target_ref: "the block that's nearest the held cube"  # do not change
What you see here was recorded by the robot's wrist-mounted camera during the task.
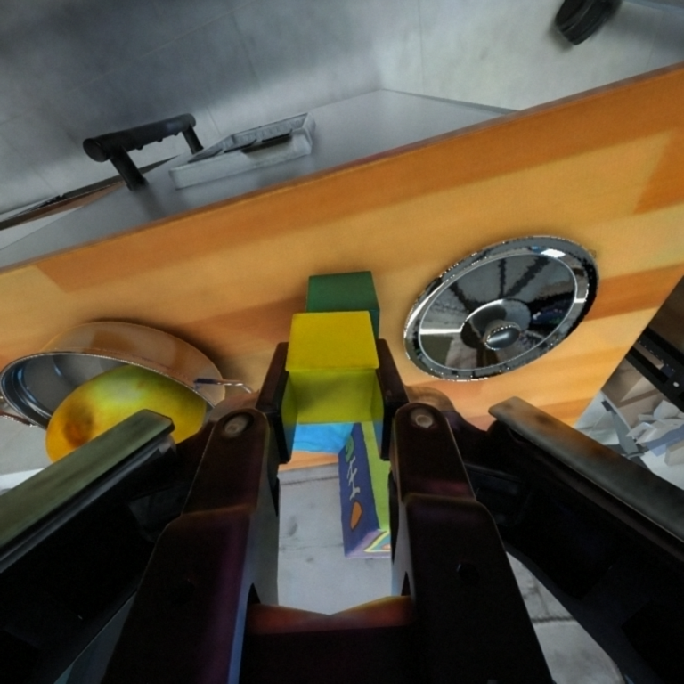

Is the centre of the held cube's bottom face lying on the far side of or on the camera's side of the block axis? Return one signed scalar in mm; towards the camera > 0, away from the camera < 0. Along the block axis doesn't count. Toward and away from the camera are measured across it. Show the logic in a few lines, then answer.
Leading end at (332, 341), block at (344, 339)
Gap along the axis ≈ 1.5 mm
Pushed straight on, it lands at (332, 339)
Its miss has a component of 1.5 px towards the camera
Scale that way ≈ 1.73 px/mm
Offset = 1.5 / 1.73 = 0.9 mm
=> 0.9

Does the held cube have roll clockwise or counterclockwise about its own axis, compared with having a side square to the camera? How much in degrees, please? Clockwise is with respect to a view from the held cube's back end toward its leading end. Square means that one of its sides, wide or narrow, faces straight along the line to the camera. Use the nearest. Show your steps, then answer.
Across its leading end, its midline runs from (298, 342) to (367, 340)
Square to the camera, that would run from (297, 342) to (367, 340)
So it's rolled about 1° counterclockwise
=> 1° counterclockwise

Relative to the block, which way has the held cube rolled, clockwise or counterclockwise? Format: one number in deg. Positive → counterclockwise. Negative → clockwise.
-3

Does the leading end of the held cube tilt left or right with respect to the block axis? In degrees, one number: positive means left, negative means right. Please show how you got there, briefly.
Leading end at (332, 341)
20 mm back along its center line: (333, 379)
If it were straight, that would be at (333, 379)
The difference has a component of 0.3 px left
At about 2.77 px/mm, that's 0.3 / 2.77 = 0.1 mm
Its back end leans asin(0.1 / 20) = 0° that way
=> 0

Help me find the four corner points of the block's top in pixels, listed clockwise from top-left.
(304, 314), (380, 308), (378, 361), (314, 365)

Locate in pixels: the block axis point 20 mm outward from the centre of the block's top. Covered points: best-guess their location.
(347, 377)

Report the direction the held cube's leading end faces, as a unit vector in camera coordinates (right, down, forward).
[-0.04, -0.68, 0.73]

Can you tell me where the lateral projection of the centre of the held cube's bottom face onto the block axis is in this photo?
(344, 342)

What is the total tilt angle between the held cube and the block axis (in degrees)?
1
